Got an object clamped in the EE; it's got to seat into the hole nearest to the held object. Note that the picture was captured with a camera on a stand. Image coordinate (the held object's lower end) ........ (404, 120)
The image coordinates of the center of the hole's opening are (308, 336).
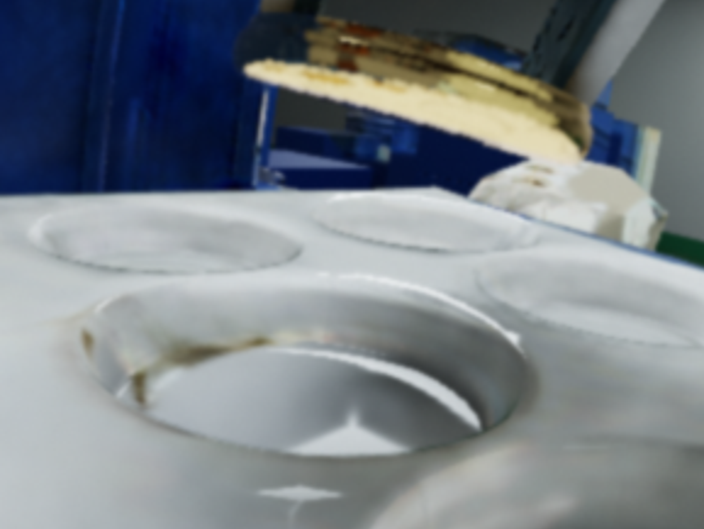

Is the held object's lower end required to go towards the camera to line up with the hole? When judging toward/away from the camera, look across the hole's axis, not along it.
Yes
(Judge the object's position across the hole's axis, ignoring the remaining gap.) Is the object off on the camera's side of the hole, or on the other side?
the other side
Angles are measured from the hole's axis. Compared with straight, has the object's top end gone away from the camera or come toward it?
Away
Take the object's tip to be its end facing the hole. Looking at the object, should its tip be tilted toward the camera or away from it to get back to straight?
away
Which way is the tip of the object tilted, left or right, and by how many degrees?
Left, 8 degrees
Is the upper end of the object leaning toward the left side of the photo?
No
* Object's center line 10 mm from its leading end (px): (420, 68)
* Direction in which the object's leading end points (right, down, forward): [-0.28, 0.94, 0.18]
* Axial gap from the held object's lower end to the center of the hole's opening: 40.9 mm
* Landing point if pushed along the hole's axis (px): (376, 331)
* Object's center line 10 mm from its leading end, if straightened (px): (413, 66)
